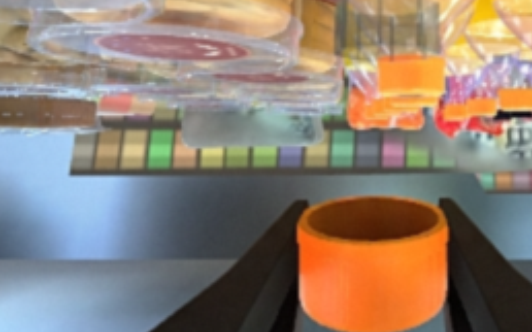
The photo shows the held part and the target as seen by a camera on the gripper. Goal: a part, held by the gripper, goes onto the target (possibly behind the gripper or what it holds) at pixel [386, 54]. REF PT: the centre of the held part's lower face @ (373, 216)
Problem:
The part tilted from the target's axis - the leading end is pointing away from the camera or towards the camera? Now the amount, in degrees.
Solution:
8° towards

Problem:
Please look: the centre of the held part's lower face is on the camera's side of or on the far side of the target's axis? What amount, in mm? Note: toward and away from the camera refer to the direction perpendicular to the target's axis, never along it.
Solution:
Hard to tell from this view: probably between 17.0 mm to the camera's side and 4.0 mm to the camera's side. I'd look again from closer, or from another side.

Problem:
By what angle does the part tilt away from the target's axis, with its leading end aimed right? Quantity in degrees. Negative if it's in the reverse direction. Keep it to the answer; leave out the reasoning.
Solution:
-1
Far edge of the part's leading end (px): (374, 195)
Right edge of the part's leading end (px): (448, 216)
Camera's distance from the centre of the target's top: 11.3 cm
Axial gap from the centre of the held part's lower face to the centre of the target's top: 35.8 mm
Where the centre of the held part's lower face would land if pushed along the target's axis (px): (375, 48)
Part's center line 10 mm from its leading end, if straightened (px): (372, 268)
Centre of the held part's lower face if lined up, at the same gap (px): (385, 211)
